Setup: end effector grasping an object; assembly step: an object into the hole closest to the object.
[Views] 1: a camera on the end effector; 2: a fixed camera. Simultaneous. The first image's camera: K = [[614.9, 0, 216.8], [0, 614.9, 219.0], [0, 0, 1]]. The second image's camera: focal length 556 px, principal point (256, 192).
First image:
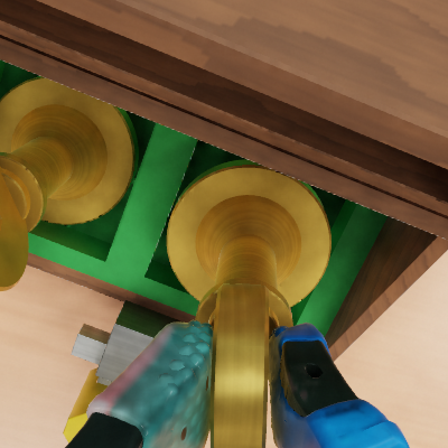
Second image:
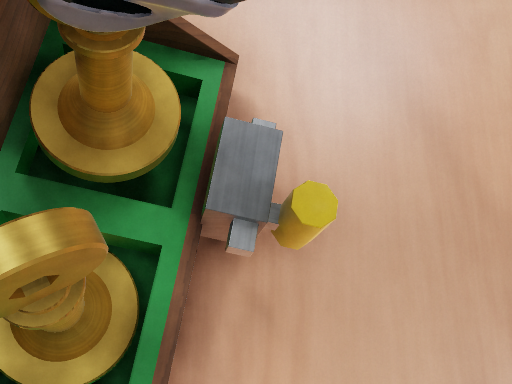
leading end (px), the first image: (248, 236)
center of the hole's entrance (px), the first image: (249, 237)
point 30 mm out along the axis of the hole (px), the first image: (246, 287)
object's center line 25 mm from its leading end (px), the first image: (246, 279)
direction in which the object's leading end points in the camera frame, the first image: [0.07, -0.34, 0.94]
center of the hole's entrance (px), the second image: (115, 123)
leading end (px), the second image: (107, 117)
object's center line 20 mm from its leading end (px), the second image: (105, 79)
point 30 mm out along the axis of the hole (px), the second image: (110, 66)
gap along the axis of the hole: 4.2 mm
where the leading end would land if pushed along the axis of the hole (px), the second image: (108, 123)
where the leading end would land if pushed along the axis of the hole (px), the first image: (248, 230)
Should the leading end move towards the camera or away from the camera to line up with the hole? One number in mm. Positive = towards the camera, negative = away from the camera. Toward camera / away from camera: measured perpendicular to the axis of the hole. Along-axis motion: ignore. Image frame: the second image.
-0.1
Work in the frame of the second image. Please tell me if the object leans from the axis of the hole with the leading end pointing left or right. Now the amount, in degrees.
left, 1°
